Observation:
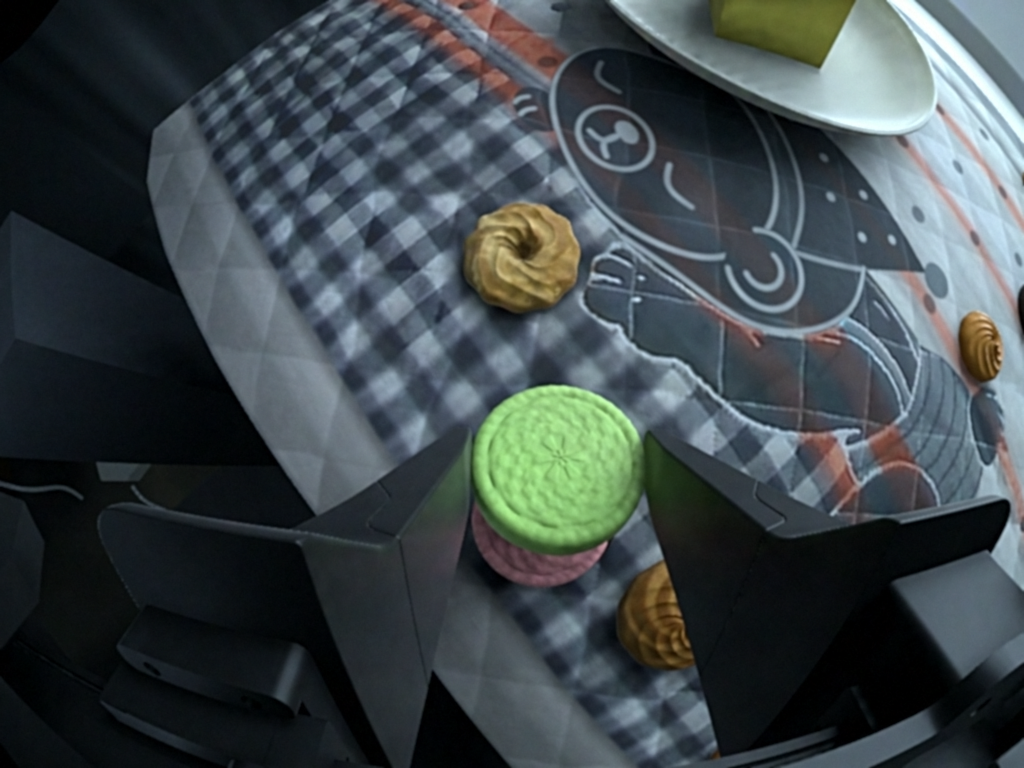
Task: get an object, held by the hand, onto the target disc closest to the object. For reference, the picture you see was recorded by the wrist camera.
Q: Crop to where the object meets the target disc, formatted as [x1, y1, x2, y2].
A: [380, 260, 770, 650]
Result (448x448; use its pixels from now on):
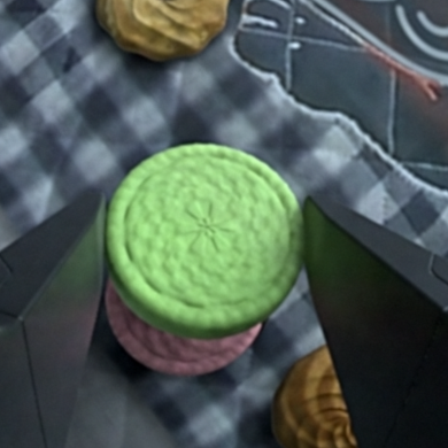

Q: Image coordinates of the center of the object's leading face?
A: (202, 246)

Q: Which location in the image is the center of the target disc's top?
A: (186, 300)

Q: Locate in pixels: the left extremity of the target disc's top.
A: (105, 299)

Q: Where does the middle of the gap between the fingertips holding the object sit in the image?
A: (194, 218)

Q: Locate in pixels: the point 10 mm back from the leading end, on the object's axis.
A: (207, 227)

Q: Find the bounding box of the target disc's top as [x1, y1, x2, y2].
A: [107, 220, 265, 376]

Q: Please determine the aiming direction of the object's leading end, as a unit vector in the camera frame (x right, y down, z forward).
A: [-0.01, 0.56, 0.83]

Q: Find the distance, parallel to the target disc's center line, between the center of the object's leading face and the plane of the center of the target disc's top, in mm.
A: Hard to tell from nearly end-on: roughly 11 to 25 mm. A look from the side would help.

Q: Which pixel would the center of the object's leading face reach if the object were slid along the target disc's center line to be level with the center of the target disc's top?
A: (200, 244)

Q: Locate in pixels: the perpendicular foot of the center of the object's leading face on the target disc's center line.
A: (185, 308)

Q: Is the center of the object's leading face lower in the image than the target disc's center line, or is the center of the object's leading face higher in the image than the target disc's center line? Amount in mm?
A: 13.3 mm higher

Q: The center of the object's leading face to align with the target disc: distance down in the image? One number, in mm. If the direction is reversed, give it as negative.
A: 13.3

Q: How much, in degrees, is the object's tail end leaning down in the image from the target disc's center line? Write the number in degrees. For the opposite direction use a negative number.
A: -25

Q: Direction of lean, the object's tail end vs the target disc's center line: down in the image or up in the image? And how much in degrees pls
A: 25 degrees up

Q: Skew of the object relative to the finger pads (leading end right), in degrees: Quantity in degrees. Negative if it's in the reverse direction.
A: 0

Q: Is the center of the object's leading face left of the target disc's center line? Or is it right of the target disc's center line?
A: Right

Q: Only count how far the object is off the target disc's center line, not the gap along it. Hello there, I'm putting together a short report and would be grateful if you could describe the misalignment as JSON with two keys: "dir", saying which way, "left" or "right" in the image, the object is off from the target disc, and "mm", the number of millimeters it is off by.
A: {"dir": "right", "mm": 3.6}
